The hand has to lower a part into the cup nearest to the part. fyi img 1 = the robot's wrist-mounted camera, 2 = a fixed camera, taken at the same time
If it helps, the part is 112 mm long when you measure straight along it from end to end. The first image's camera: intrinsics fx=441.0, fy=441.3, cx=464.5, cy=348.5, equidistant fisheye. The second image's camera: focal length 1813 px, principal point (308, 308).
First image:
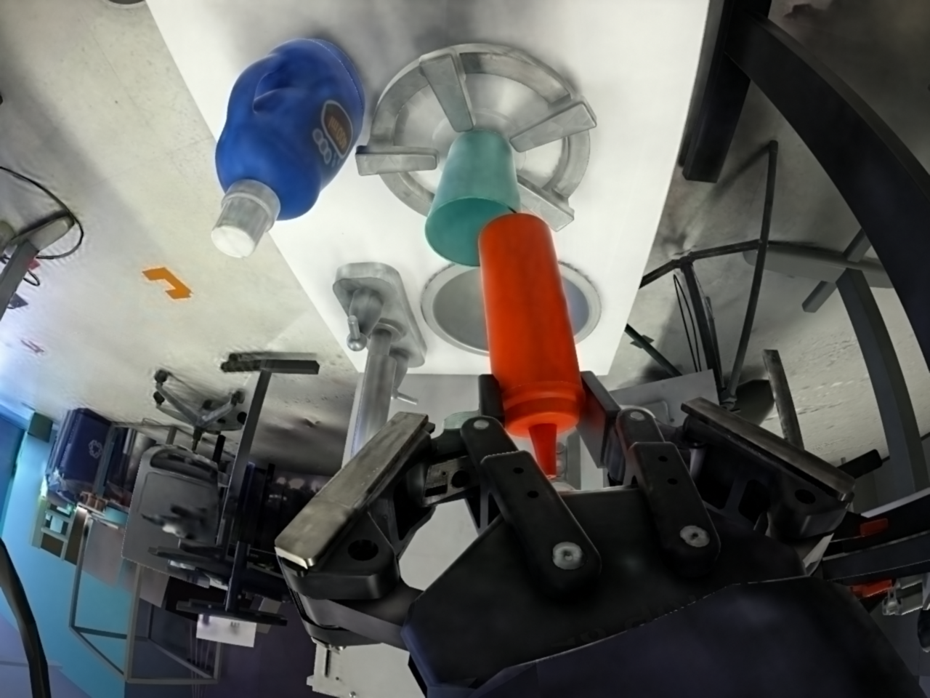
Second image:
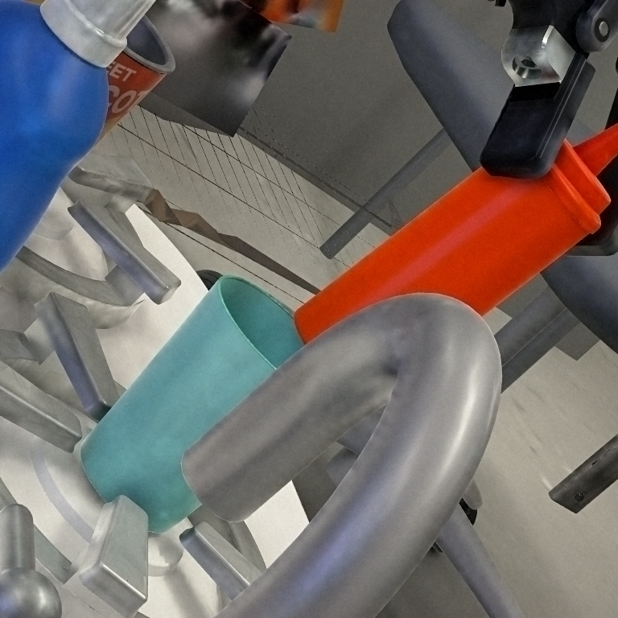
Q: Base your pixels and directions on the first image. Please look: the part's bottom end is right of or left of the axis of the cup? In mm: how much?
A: Right, 18.9 mm
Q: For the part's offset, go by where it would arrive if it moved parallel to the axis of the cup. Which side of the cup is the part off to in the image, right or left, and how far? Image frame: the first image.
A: Right, 18.9 mm
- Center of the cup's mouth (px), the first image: (475, 234)
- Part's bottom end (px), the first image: (514, 238)
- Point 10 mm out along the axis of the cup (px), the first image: (473, 249)
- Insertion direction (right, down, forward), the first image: [0.07, -0.87, 0.50]
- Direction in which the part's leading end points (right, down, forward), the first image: [-0.05, -0.87, 0.49]
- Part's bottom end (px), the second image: (329, 359)
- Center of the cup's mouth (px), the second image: (279, 337)
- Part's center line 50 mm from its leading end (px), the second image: (463, 255)
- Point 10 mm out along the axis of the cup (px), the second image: (303, 313)
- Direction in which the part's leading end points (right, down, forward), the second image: [-0.77, 0.60, 0.22]
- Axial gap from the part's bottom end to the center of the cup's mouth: 2.4 mm
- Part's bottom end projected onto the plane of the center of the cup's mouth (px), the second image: (324, 365)
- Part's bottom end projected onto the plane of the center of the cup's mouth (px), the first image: (514, 234)
